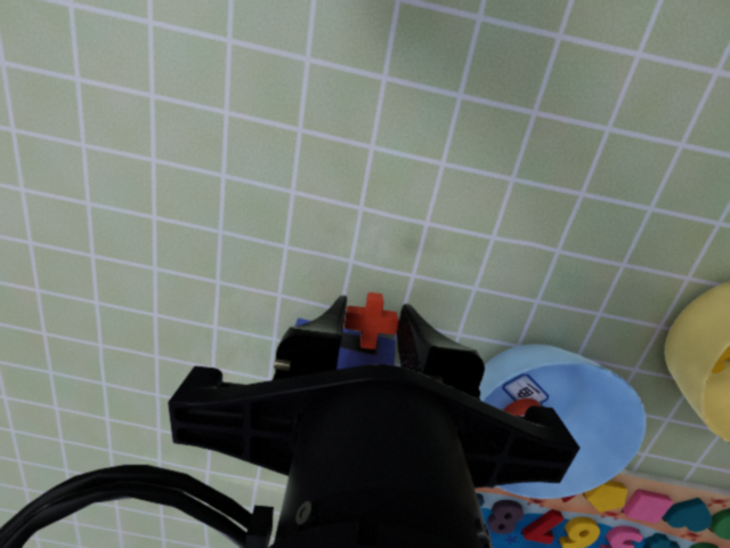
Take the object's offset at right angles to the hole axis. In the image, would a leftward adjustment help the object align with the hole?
Yes
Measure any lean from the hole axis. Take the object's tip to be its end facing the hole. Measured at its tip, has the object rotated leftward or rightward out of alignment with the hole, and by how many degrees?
Rightward, 6°
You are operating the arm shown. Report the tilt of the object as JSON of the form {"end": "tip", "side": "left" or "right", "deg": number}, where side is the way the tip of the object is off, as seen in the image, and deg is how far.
{"end": "tip", "side": "right", "deg": 6}
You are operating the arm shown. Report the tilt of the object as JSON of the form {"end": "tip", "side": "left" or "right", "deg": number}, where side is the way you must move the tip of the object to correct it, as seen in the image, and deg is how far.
{"end": "tip", "side": "left", "deg": 6}
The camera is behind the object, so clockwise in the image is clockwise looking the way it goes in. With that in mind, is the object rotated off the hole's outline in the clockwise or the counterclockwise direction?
It's rotated off in the counterclockwise direction.
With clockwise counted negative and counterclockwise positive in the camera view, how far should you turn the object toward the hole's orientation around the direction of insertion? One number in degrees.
-3°
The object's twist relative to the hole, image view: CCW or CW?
CCW
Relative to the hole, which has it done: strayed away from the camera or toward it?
toward
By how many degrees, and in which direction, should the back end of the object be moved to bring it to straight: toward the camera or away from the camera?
19°, toward the camera
